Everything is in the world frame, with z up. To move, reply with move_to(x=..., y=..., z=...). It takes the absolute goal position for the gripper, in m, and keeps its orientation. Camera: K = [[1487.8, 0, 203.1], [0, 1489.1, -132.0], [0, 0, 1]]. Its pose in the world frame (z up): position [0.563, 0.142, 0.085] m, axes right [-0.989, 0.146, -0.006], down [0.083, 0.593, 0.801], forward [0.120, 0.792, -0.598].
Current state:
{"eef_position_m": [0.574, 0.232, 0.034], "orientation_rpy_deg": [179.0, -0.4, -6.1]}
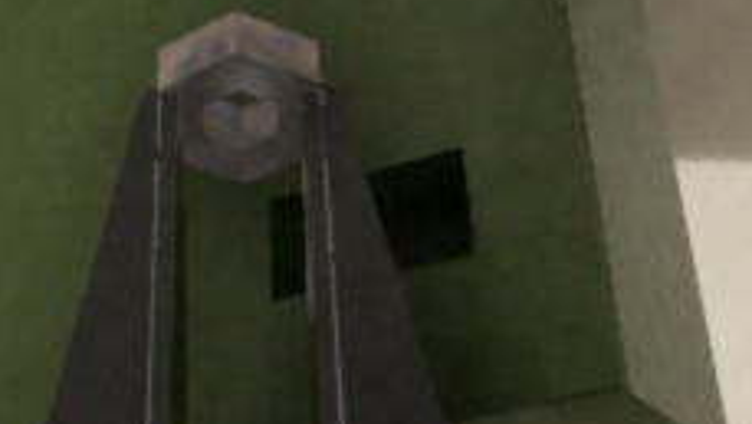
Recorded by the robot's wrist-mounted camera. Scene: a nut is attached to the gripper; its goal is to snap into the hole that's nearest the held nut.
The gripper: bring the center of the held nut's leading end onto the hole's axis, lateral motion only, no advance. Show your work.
Now at [0.574, 0.232, 0.034]
Move by [-0.001, 0.000, 0.003]
x: 0.574 - 0.001 = 0.573
y: 0.232 + 0.000 = 0.232
z: 0.034 + 0.003 = 0.037
Final answer: move_to(x=0.573, y=0.232, z=0.037)
